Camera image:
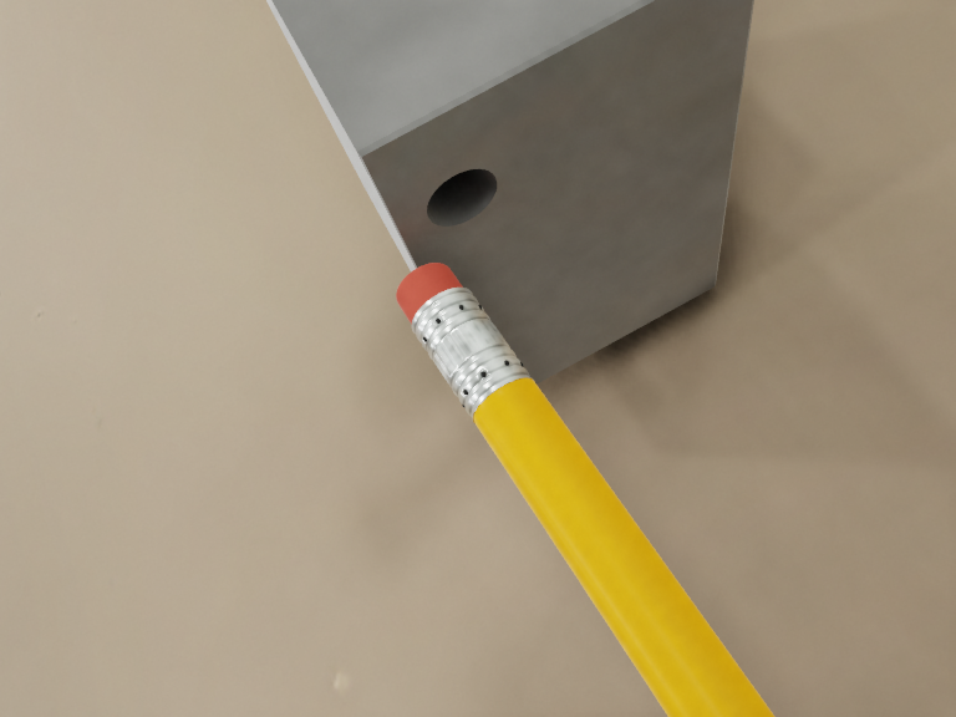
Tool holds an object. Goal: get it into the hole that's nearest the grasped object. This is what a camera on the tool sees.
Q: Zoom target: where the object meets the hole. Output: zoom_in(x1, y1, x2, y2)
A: zoom_in(160, 90, 640, 570)
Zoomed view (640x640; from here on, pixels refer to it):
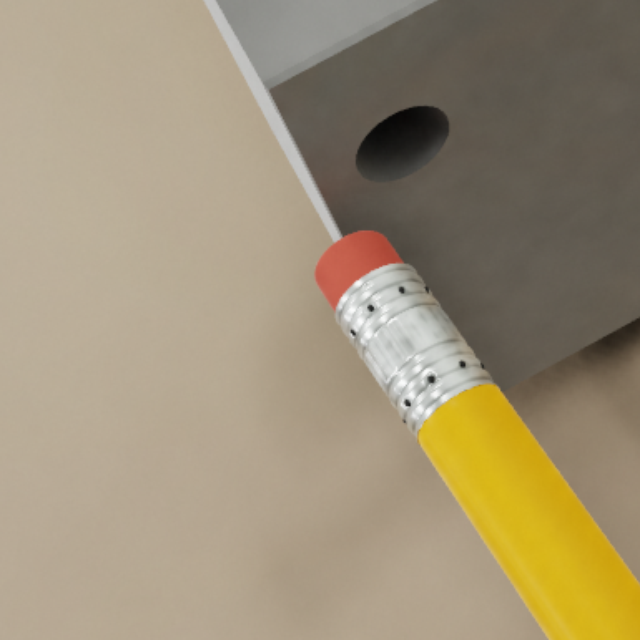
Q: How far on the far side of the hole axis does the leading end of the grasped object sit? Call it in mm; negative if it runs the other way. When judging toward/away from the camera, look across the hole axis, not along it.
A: +0.3
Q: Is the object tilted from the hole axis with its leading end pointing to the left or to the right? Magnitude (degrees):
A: 5 degrees left
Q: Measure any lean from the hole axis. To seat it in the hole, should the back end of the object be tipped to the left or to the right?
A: left
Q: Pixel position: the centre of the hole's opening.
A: (403, 145)
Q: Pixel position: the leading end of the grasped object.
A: (347, 255)
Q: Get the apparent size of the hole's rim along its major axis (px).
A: 104
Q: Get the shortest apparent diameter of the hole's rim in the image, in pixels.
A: 61
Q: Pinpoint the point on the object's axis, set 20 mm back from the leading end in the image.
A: (481, 451)
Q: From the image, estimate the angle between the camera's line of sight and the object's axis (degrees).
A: 58
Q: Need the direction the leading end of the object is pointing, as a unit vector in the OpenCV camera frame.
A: [-0.51, -0.74, 0.43]
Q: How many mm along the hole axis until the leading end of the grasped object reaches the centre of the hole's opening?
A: 6.3 mm
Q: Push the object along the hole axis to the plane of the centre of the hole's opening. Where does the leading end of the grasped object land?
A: (315, 198)
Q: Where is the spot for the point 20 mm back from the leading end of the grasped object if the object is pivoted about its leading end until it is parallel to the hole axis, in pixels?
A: (463, 462)
